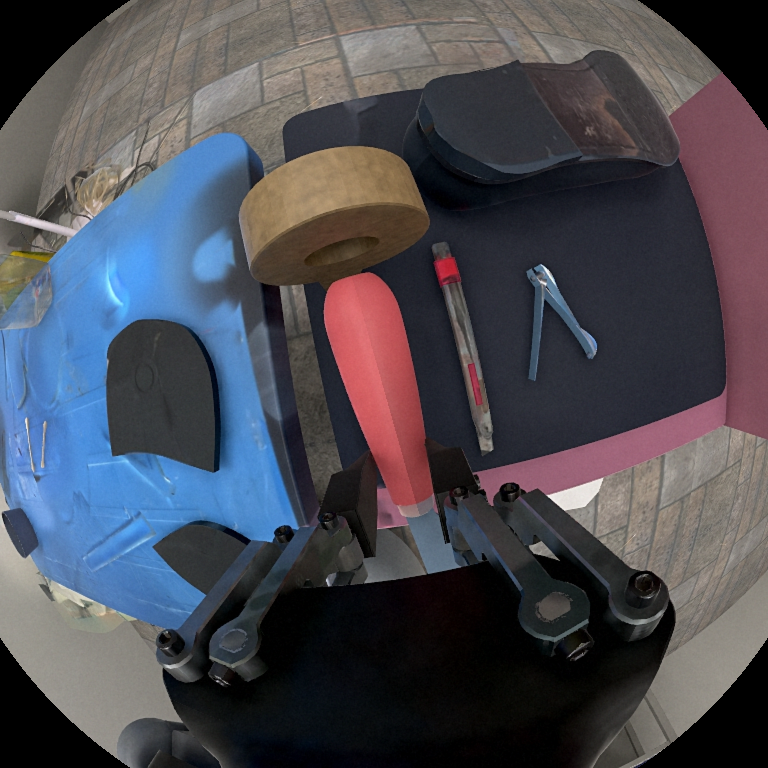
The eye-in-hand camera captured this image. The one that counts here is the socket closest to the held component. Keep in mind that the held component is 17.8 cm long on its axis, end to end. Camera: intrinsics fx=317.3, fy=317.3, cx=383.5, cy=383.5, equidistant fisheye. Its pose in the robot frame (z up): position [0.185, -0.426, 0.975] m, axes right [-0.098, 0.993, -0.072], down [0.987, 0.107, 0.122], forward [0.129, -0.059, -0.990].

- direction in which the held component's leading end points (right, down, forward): [-0.29, -0.94, -0.18]

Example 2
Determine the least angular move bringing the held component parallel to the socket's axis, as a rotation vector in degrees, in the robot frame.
[2, -4, 1]

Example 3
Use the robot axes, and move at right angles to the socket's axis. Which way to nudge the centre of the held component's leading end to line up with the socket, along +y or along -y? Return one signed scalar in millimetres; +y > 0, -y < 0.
0.1
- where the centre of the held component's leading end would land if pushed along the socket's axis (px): [343, 254]
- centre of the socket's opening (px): [341, 251]
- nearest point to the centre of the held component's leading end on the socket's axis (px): [348, 275]
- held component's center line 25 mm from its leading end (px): [368, 335]

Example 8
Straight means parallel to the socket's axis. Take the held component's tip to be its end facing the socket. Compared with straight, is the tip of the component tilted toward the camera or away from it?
The tip is tilted 5° toward the camera.

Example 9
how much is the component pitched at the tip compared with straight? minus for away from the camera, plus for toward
+5°
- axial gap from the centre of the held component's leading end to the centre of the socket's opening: 10.5 mm
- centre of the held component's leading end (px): [350, 277]

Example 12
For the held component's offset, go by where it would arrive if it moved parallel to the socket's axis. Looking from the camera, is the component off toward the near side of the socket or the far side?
Far side

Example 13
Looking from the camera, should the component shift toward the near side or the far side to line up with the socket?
Near side
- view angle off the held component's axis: 80°
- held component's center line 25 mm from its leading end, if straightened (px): [368, 335]

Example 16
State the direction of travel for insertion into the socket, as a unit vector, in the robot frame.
[-0.92, -0.38, 0.00]

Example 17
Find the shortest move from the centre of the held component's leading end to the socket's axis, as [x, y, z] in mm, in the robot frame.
[-0.1, 0.1, 4.7]
